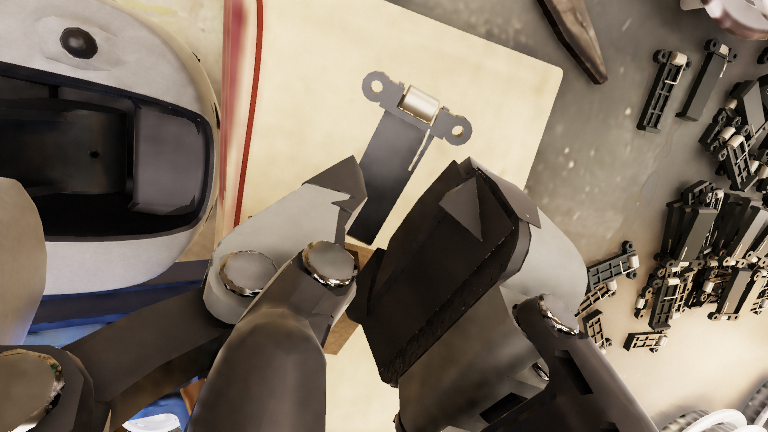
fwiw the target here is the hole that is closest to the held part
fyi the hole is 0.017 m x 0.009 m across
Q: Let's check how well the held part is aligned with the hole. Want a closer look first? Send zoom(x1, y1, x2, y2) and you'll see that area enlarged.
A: zoom(230, 90, 450, 310)
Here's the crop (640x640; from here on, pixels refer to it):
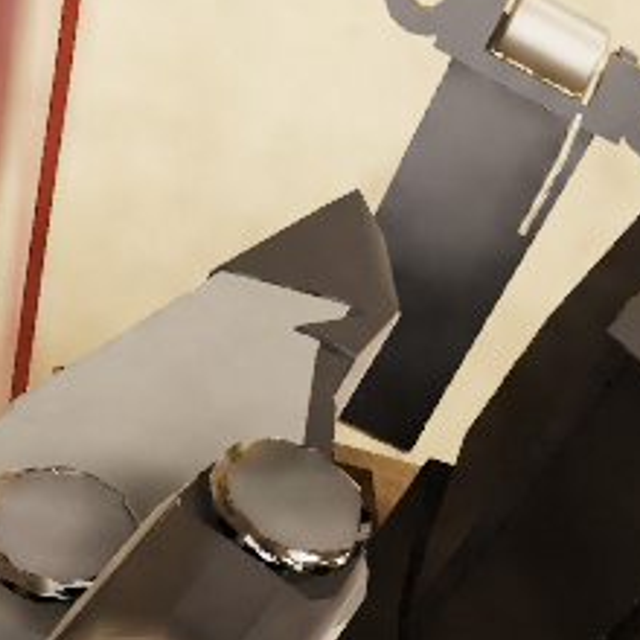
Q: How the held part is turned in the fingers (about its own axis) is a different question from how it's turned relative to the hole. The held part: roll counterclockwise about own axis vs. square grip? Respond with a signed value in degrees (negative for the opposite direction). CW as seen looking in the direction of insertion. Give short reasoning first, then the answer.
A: Across its leading end, its midline runs from (286, 389) to (407, 446)
Square in the fingers, that would run from (284, 396) to (408, 439)
So it's rolled about 11° clockwise
=> -11
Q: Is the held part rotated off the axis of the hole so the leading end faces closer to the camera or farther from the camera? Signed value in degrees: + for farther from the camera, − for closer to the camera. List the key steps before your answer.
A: Leading end at (347, 418)
30 mm back along its center line: (473, 185)
If it were straight, that would be at (477, 198)
The difference has a component of 9.8 px farther from the camera
At about 3.72 px/mm, that's 9.8 / 3.72 = 2.6 mm
Its tail end leans asin(2.6 / 30) = 5° that way, so its leading end points closer to the camera
=> -5
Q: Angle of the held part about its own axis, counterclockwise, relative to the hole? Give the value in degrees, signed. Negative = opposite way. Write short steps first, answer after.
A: Across its leading end, its midline runs from (286, 389) to (407, 446)
Matched to the hole, that would run from (284, 400) to (407, 436)
So it's rolled about 16° clockwise
=> -16
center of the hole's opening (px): (308, 479)
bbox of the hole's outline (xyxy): [237, 434, 378, 524]
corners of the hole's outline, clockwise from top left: (239, 434), (372, 470), (378, 524), (237, 490)
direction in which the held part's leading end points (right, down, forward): [-0.45, 0.78, 0.43]
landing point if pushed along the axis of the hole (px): (311, 480)
